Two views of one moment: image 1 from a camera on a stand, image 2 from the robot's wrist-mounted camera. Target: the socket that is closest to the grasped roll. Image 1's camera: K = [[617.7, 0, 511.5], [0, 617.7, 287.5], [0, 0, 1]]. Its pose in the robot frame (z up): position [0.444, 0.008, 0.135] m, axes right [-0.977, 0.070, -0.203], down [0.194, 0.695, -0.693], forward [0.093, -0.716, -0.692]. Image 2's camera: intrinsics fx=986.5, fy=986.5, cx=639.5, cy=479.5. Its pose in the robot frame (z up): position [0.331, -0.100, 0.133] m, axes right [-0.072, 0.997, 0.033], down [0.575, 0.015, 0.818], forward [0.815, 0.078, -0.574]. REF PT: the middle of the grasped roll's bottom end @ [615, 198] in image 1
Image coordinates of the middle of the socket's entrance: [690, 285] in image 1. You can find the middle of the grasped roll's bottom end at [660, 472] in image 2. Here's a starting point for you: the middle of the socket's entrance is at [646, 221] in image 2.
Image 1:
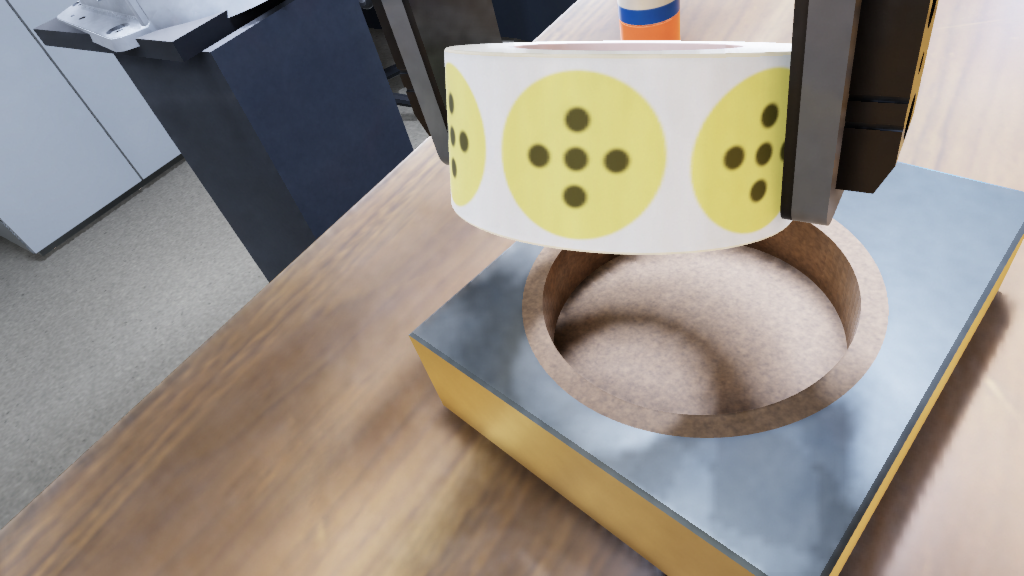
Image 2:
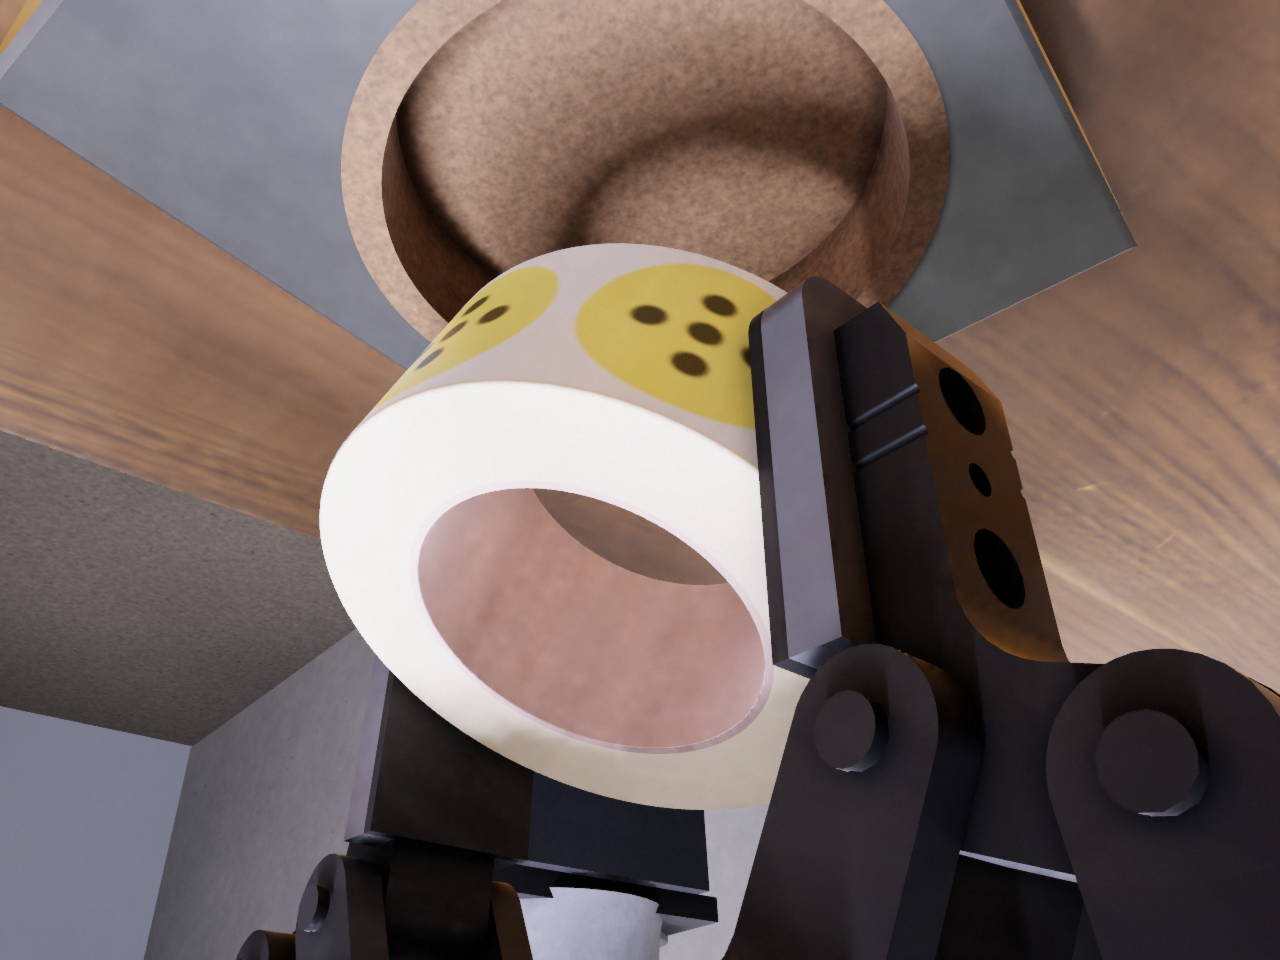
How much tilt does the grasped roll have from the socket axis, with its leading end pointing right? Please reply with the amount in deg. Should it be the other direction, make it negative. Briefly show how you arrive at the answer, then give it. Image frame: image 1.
Leading end at [615, 198]
20 mm back along its center line: [622, 90]
If it were straight, that would be at [605, 105]
The difference has a component of 15.6 px right
At about 5.81 px/mm, that's 15.6 / 5.81 = 2.7 mm
Its rear end leans asin(2.7 / 20) = 8° that way, so its leading end points left
Answer: -8
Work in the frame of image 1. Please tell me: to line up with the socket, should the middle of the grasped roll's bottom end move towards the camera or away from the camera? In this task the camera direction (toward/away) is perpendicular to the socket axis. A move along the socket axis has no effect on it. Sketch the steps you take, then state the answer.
Image 1: leading end at [615, 198], socket at [690, 285]
Image 2: leading end at [660, 472], socket at [646, 221]
Let g be the gap along the axis, d the offset away from image 1's camera, and s the offset to the right in image 1
s ≈ -14.1 mm
In image 1 it looks 16.8 mm out along the axis: 0.7 g + 0.72 d + 0.05 s = 16.8
In image 2 it looks 0.0 mm across the axis (right is positive): -0.95 d + 0.31 s = 0.0
Solving: g = 29.7 mm, d = -4.6 mm
Answer: away
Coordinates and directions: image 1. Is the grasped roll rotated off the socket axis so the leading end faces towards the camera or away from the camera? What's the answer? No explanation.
towards
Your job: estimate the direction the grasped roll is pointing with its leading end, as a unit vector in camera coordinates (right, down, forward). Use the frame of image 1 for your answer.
[0.01, 0.92, 0.39]
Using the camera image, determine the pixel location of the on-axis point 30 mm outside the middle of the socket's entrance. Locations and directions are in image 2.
[656, 397]
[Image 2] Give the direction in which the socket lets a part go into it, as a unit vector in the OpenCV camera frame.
[-0.03, -0.82, 0.57]
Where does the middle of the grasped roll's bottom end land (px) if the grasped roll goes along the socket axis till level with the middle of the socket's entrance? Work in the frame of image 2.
[651, 303]
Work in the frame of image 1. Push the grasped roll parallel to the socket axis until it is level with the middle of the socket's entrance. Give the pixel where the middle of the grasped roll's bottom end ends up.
[627, 303]
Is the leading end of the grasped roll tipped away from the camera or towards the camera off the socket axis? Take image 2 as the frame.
away
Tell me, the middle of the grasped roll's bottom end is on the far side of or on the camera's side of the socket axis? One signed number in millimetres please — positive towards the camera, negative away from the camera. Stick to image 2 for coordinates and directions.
-14.9
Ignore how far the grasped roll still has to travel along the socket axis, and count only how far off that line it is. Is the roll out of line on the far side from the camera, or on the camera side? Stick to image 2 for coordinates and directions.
On the far side from the camera, 14.9 mm.
